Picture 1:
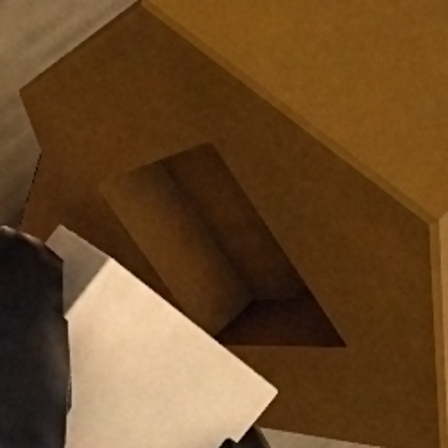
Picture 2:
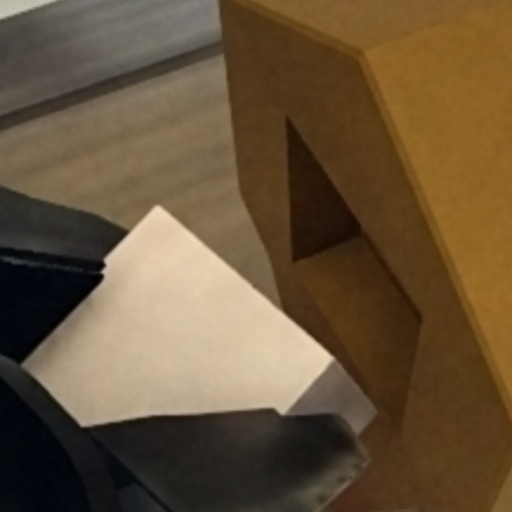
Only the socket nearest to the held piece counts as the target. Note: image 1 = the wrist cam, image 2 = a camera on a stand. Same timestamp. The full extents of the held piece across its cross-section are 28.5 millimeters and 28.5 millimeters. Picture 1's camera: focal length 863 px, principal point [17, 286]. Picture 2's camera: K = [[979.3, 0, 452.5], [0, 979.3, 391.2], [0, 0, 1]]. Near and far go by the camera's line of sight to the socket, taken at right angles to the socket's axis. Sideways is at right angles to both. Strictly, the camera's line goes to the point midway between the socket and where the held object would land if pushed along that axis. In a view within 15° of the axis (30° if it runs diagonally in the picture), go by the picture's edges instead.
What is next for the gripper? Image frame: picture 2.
Swing the held piece's rear end 23 deg up in the image and 9 deg closer to the camera, pivoting on its leading end. Twist it 3 deg counterclockwise, as seen from its rear end. Then slide it straight in.
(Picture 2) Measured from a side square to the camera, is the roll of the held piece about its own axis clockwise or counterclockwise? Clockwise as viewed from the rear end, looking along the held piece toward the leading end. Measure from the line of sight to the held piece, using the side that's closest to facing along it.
counterclockwise
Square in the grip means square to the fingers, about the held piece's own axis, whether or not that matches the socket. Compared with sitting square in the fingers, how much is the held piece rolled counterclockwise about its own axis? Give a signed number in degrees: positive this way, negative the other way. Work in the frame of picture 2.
0
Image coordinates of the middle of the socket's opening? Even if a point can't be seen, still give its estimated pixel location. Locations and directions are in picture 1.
[208, 257]
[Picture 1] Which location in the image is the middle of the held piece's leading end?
[160, 300]
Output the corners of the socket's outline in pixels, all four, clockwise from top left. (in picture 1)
[94, 184], [210, 140], [348, 347], [207, 344]
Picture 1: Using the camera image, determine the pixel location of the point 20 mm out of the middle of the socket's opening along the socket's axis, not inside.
[109, 348]
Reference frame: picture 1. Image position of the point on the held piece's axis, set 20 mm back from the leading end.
[70, 414]
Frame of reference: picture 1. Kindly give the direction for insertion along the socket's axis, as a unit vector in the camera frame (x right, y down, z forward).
[0.73, -0.61, 0.31]
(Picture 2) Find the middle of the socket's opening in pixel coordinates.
[347, 286]
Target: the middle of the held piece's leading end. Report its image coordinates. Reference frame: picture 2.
[277, 316]
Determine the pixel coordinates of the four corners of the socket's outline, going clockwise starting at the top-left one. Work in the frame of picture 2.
[285, 113], [422, 316], [400, 436], [291, 264]
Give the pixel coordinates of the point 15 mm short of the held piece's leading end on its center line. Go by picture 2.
[195, 405]
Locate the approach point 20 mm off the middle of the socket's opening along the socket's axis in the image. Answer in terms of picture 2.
[202, 350]
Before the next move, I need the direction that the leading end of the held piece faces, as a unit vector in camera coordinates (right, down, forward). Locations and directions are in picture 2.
[0.66, -0.74, 0.11]
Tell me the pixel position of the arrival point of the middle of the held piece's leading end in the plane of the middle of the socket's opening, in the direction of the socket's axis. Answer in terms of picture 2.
[346, 286]
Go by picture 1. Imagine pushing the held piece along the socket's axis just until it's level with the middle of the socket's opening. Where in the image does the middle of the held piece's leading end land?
[208, 257]
